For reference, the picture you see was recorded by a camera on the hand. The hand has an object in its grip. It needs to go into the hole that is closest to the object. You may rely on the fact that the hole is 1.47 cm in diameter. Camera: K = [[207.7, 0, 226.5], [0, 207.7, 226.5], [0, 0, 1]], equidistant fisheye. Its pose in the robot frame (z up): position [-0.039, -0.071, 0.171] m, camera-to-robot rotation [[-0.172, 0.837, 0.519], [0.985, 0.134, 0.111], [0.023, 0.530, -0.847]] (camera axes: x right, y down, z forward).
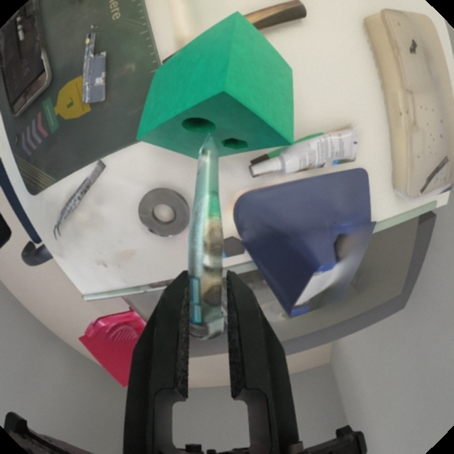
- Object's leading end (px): (209, 131)
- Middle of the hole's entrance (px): (198, 125)
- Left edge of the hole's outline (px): (181, 124)
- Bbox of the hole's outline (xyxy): [181, 117, 215, 133]
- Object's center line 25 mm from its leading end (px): (207, 190)
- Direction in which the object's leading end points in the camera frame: [0.04, -0.99, -0.12]
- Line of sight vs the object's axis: 71°
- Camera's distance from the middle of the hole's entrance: 9.1 cm
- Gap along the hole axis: 2 mm
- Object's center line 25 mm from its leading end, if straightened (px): (202, 189)
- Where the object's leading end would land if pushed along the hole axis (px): (210, 126)

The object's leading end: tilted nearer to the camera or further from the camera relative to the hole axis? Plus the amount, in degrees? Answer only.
6° nearer

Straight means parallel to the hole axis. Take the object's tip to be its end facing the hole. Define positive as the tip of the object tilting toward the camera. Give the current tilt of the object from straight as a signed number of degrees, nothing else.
6

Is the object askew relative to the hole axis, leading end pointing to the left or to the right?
Left

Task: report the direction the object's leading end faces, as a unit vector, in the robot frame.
[-0.90, -0.11, -0.42]

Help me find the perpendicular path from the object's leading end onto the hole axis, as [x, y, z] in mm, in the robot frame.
[0.2, -5.0, -0.1]
